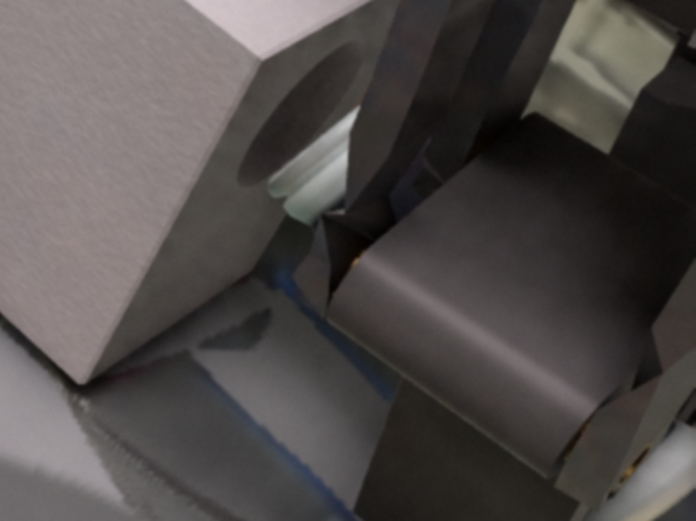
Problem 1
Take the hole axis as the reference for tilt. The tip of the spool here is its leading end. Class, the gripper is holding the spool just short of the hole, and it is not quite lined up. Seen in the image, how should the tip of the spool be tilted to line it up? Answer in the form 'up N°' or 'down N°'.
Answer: down 11°
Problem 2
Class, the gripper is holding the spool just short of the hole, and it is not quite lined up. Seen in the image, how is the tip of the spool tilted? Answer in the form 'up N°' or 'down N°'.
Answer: up 11°
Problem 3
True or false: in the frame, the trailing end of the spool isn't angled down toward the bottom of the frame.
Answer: False
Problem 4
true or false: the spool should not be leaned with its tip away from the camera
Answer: false
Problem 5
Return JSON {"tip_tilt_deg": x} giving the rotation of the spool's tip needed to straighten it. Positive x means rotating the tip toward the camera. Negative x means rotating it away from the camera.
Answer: {"tip_tilt_deg": -12}
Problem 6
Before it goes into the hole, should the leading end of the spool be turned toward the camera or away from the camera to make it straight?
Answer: away
